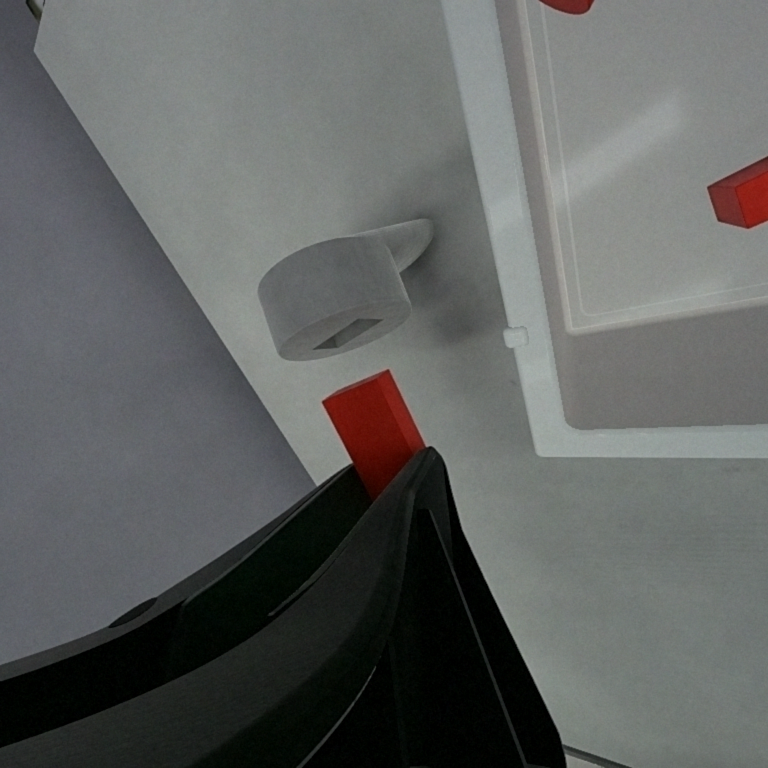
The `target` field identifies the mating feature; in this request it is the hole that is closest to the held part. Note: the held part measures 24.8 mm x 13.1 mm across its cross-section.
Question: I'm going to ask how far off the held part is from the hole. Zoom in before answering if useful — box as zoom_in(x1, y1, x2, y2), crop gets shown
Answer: zoom_in(220, 220, 530, 530)
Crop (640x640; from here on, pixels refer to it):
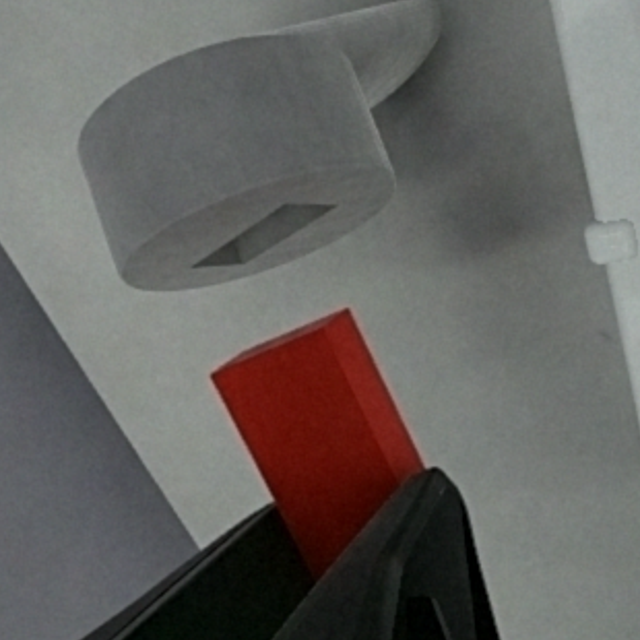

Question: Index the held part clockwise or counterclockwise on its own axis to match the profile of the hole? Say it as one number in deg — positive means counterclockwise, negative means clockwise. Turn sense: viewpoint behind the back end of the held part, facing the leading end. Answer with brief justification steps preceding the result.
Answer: Across its leading end, its midline runs from (225, 362) to (336, 316)
Matched to the hole, that would run from (232, 358) to (330, 320)
So it's rolled about 10° clockwise
Final answer: +10

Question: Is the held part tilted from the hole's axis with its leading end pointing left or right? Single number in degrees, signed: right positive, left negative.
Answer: -6

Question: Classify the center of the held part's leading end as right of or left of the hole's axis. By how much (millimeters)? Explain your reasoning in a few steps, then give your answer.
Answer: Leading end at (278, 340), hole at (262, 237)
Gap along the axis ≈ 18.6 mm
Pushed straight in, it lands at (243, 244)
Its miss has a component of 20.3 px left
Scale that way ≈ 5.55 px/mm
Offset = 20.3 / 5.55 = 3.7 mm
Final answer: 3.7 mm left

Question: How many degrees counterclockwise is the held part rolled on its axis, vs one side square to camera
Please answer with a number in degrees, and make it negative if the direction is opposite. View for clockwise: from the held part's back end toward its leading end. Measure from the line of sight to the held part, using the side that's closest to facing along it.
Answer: +31

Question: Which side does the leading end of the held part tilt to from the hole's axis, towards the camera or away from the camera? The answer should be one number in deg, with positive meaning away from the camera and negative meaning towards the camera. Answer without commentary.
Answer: -14

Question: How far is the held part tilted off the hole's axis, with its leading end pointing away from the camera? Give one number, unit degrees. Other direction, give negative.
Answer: -14

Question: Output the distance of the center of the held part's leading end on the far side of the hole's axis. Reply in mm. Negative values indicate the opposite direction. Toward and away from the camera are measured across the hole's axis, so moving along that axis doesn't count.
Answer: +0.4

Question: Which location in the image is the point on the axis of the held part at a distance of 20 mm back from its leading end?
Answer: (327, 438)

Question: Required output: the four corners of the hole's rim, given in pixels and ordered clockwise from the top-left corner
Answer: (188, 268), (285, 203), (339, 205), (244, 264)

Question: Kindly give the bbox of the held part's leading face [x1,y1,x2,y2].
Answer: [207, 305, 349, 374]

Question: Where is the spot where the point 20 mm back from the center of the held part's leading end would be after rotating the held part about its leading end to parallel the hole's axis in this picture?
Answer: (317, 447)
